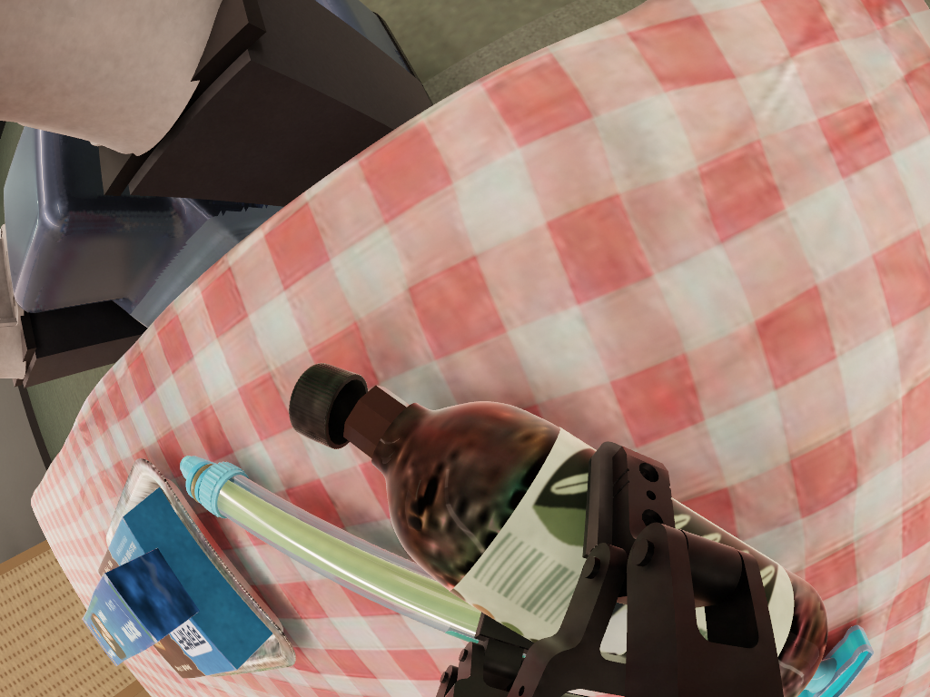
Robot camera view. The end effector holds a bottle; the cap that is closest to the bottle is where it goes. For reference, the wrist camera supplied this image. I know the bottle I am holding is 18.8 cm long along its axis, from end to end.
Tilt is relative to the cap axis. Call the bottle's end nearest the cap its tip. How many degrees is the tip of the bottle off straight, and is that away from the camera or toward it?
6°, toward the camera

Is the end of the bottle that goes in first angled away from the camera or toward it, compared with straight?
toward

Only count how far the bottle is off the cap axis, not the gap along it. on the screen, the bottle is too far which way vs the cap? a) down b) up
b

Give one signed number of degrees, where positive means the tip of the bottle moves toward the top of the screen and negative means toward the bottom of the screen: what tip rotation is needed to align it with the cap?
-16

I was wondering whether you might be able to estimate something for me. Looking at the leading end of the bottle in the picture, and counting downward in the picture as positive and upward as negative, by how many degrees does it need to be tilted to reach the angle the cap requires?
+16°
